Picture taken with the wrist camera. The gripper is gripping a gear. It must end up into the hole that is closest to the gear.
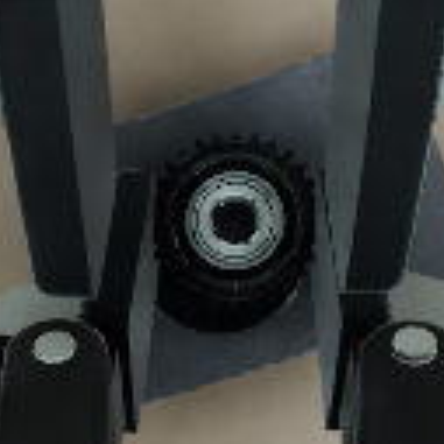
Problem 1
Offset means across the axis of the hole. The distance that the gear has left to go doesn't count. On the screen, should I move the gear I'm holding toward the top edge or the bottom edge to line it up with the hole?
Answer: bottom

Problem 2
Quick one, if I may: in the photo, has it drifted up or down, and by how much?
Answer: Up, 5.0 mm

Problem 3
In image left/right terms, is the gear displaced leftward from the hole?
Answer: No

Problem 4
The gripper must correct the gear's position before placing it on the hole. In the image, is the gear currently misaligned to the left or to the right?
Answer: To the right

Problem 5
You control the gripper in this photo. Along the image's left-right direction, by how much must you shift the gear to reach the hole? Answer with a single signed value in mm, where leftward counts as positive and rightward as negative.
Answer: +2.6 mm
